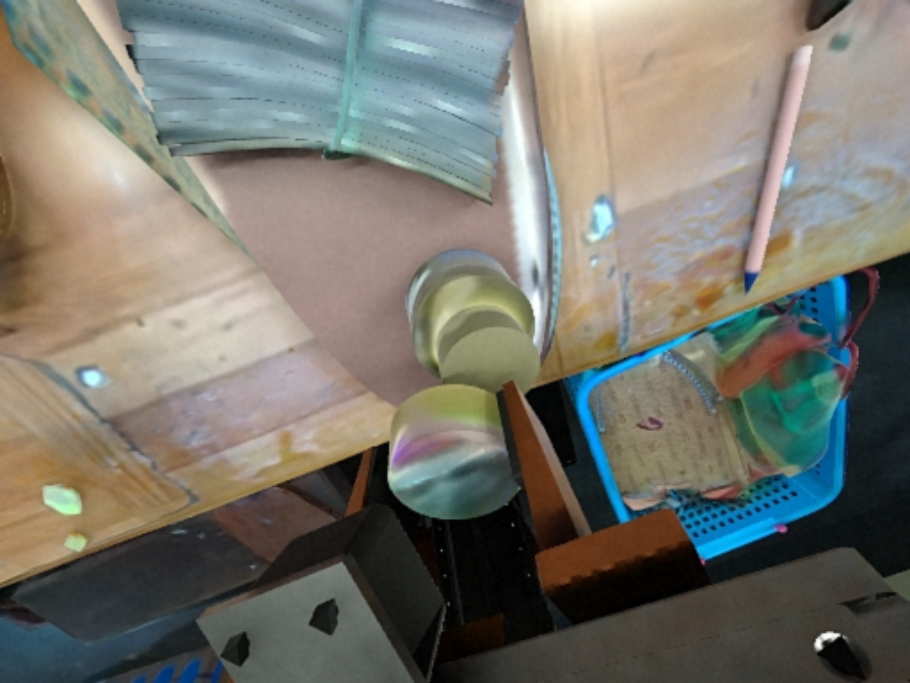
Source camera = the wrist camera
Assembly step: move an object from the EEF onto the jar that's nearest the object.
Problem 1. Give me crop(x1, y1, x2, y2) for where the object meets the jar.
crop(280, 240, 600, 560)
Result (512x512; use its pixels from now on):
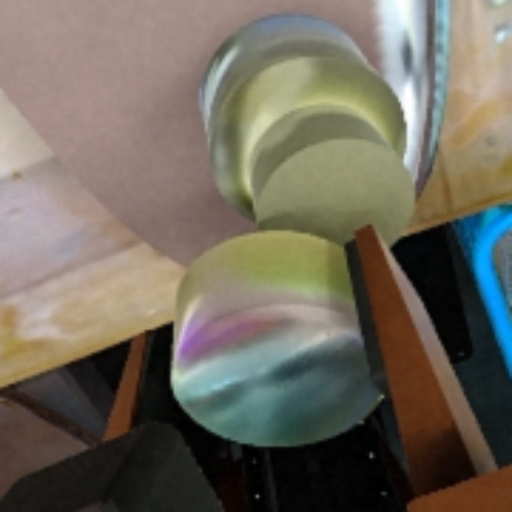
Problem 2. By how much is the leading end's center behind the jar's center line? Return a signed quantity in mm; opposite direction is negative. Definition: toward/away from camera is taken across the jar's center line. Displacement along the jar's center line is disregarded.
15.9
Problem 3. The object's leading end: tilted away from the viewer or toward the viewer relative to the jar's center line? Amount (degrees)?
Toward, 6°
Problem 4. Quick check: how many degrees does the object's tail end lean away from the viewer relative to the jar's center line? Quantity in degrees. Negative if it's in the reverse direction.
6
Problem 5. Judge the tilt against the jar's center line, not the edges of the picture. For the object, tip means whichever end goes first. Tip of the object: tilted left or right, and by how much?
Right by 6°
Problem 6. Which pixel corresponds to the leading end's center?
[276, 306]
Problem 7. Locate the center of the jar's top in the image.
[337, 209]
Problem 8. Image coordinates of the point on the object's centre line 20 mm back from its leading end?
[282, 378]
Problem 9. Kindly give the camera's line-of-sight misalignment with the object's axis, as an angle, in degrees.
48°
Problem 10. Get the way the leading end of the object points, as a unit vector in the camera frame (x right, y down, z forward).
[-0.08, -0.56, 0.82]
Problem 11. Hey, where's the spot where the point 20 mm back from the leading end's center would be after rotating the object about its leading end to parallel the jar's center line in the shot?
[289, 369]
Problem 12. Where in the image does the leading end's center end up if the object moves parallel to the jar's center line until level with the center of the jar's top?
[271, 285]
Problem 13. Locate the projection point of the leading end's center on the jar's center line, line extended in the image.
[345, 228]
